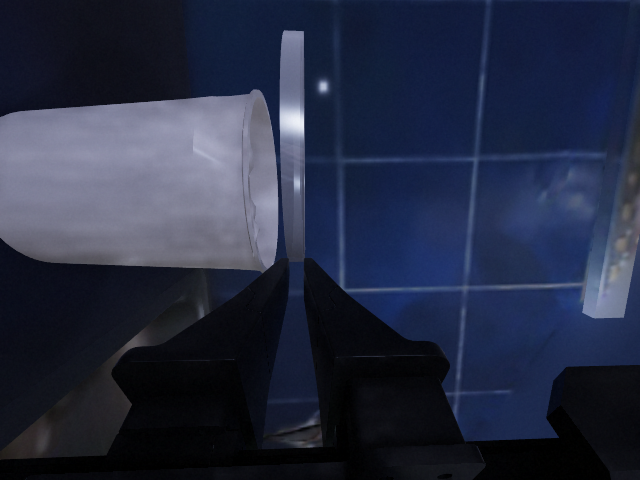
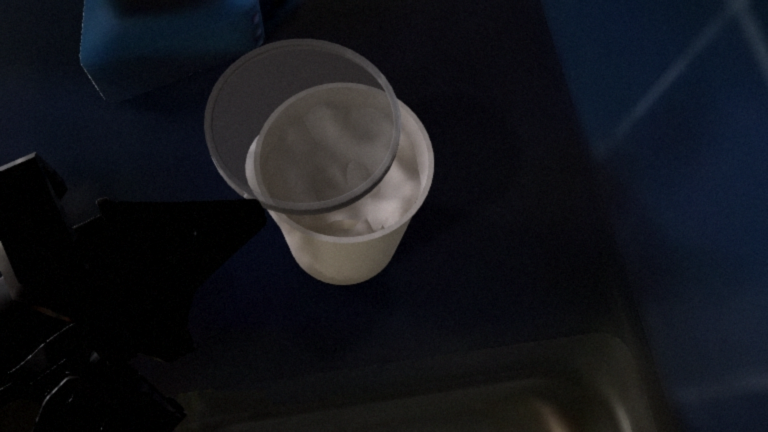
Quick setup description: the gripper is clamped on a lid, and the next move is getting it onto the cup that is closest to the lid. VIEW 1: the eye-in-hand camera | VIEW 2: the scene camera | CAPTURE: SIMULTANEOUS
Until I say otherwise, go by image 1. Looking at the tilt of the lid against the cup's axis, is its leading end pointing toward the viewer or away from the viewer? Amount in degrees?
1 degree toward
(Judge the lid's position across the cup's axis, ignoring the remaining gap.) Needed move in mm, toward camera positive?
-21.7 mm
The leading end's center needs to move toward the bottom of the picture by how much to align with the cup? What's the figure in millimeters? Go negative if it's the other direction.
16.3
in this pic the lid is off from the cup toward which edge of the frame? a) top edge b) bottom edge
a
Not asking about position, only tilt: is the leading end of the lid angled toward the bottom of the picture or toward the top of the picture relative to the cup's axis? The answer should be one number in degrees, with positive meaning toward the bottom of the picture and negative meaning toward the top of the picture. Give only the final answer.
-1
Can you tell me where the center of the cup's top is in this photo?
(267, 187)
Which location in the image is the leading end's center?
(289, 159)
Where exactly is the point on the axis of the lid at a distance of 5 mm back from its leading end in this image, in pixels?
(298, 159)
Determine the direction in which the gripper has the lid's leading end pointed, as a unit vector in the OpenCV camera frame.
[-1.00, 0.00, -0.05]
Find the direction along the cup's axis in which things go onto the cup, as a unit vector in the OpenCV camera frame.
[-1.00, 0.02, -0.03]
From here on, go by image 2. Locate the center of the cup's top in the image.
(345, 158)
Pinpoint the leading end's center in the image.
(305, 126)
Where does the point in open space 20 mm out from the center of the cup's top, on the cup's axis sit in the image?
(345, 142)
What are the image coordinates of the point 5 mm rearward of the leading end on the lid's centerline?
(304, 122)
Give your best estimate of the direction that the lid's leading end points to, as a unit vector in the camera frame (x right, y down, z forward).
[-0.09, 0.36, 0.93]
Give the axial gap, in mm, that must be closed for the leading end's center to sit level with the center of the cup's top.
16.5 mm
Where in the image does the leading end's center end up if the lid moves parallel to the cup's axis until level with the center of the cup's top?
(306, 139)
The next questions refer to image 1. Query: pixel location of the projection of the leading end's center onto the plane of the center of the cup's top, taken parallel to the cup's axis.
(260, 159)
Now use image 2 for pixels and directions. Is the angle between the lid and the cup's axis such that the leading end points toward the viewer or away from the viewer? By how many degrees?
1 degree away
